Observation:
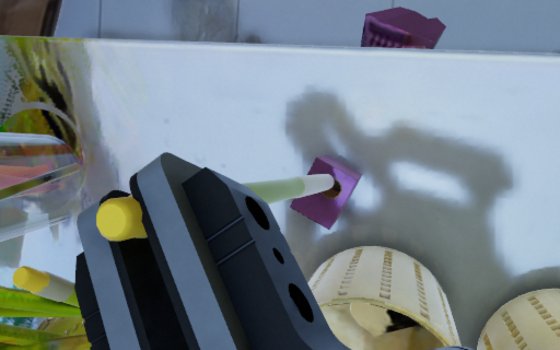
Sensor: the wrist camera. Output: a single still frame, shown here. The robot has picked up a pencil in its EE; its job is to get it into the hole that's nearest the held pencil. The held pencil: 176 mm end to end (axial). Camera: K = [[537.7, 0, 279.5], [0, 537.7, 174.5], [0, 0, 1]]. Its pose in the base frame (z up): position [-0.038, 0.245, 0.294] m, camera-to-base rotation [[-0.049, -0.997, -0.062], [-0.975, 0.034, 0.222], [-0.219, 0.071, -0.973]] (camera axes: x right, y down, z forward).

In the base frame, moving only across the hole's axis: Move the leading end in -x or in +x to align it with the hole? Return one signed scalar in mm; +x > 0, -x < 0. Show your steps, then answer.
Move right ≈ 1.1 mm, along [-0.05, -1.00, 0.00]
Move down in the image ≈ 3.9 mm, along [-1.00, 0.05, 0.00]
x: 1.1 × -0.05 + 3.9 × -1.0 = -4.0 mm
Answer: -4.0
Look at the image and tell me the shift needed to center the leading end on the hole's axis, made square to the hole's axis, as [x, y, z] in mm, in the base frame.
[-3.9, -0.9, 0.0]
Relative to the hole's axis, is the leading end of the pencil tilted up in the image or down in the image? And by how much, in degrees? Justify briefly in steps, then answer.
Leading end at (326, 181)
50 mm back along its center line: (302, 186)
If it were straight, that would be at (309, 192)
The difference has a component of 6.5 px up in the image
At about 2.66 px/mm, that's 6.5 / 2.66 = 2.4 mm
Its back end leans asin(2.4 / 50) = 3° that way, so its leading end points down in the image
Answer: 3° down
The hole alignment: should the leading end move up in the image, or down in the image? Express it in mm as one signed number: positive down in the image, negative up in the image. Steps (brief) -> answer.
Leading end at (326, 181), hole at (331, 188)
Gap along the axis ≈ 8.3 mm
Pushed straight in, it lands at (329, 180)
Its miss has a component of 8.0 px up in the image
Scale that way ≈ 2.08 px/mm
Offset = 8.0 / 2.08 = 3.8 mm
Answer: 3.8
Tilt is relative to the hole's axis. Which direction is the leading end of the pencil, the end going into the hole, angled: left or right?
right
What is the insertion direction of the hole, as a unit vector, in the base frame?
[0.00, 0.00, -1.00]
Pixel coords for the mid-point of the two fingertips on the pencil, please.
(166, 227)
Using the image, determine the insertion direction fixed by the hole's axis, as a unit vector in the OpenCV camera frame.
[0.22, -0.07, 0.97]
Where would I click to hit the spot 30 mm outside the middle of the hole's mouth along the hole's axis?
(322, 195)
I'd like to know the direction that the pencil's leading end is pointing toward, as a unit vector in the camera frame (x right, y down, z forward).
[0.27, -0.02, 0.96]
